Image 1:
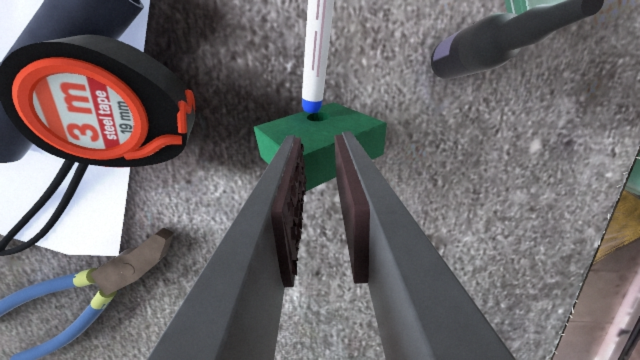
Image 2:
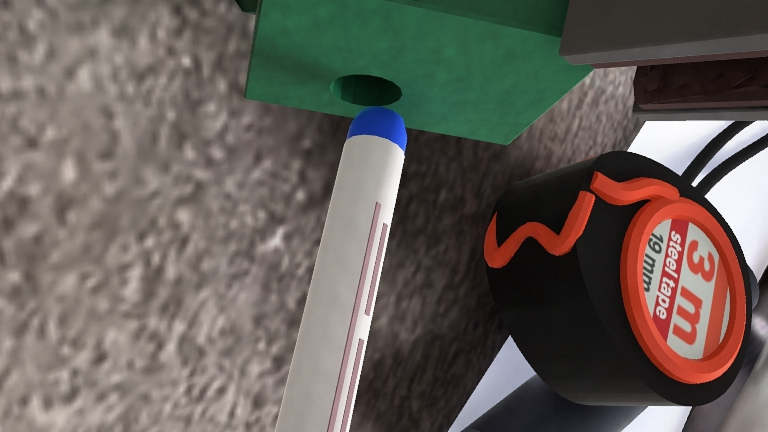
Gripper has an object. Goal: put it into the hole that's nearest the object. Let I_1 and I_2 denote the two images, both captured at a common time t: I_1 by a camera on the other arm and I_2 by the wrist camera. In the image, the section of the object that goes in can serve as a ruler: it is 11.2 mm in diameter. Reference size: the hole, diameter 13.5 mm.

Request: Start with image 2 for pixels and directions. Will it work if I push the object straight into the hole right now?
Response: No. Swing the object's back end 6 degrees to the right and 8 degrees away from the viewer, pivoting on its leading end. Move the object 4 mm to the left and 2 mm toward the viewer. Then push it straight in.
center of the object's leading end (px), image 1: (311, 113)
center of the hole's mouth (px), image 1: (318, 116)
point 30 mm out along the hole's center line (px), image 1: (314, 59)
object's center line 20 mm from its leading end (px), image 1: (314, 76)
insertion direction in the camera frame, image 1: [0.06, 0.80, 0.59]
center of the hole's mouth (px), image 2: (366, 91)
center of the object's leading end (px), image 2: (383, 111)
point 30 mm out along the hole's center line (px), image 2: (350, 245)
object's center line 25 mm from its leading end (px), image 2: (356, 230)
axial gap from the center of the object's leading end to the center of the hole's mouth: 3 mm
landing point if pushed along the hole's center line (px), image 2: (384, 97)
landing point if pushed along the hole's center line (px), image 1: (311, 117)
